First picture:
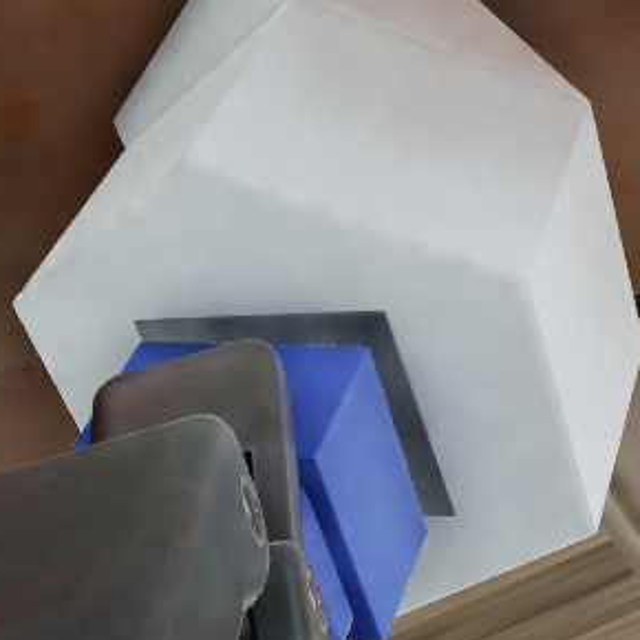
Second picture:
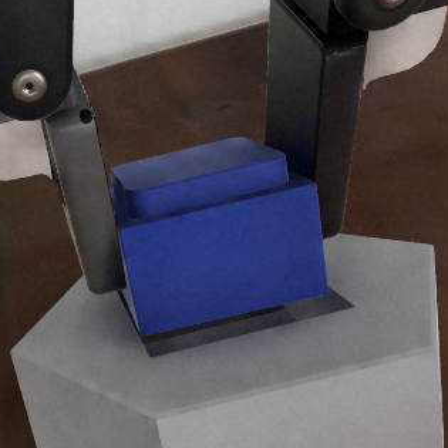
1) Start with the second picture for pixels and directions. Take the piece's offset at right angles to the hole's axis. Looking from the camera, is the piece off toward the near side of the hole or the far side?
Far side

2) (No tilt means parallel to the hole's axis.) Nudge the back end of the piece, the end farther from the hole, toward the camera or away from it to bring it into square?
Toward the camera

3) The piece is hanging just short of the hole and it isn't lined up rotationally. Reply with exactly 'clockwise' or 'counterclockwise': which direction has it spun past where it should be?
clockwise

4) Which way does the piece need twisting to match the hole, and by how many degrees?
Counterclockwise, 2.0°

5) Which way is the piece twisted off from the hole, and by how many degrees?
Clockwise, 2.0°

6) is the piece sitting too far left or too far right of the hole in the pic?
too far left

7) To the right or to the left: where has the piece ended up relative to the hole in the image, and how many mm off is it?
To the left, 1.5 mm
